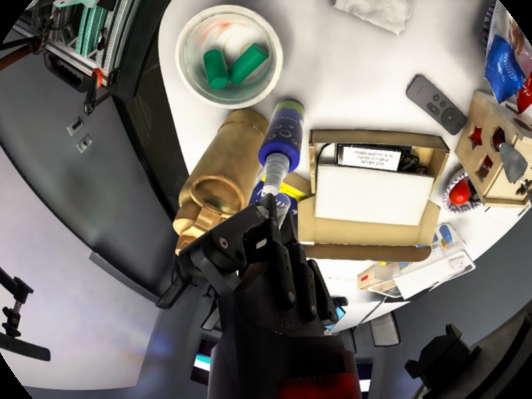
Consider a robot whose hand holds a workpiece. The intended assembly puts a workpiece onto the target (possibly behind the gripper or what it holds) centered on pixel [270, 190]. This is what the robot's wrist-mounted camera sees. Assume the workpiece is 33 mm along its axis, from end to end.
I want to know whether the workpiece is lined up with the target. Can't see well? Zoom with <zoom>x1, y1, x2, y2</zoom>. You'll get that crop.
<zoom>230, 140, 330, 240</zoom>
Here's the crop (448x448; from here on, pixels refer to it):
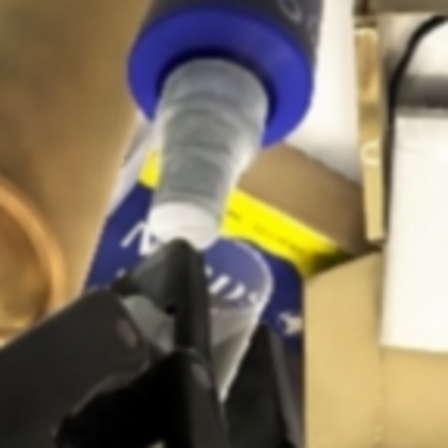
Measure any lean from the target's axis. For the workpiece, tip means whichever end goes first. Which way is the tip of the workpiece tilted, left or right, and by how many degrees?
Right, 5 degrees
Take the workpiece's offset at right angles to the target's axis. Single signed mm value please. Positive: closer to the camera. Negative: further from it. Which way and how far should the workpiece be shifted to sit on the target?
-7.3
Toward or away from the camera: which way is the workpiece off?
Toward the camera
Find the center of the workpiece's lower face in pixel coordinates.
[209, 270]
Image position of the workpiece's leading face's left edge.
[149, 251]
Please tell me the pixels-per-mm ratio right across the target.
4.3
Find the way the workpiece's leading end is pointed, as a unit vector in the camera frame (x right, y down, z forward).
[0.29, -0.73, 0.61]
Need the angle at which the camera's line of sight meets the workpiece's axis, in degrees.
51 degrees
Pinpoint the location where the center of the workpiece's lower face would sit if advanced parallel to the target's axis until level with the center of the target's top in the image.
[222, 213]
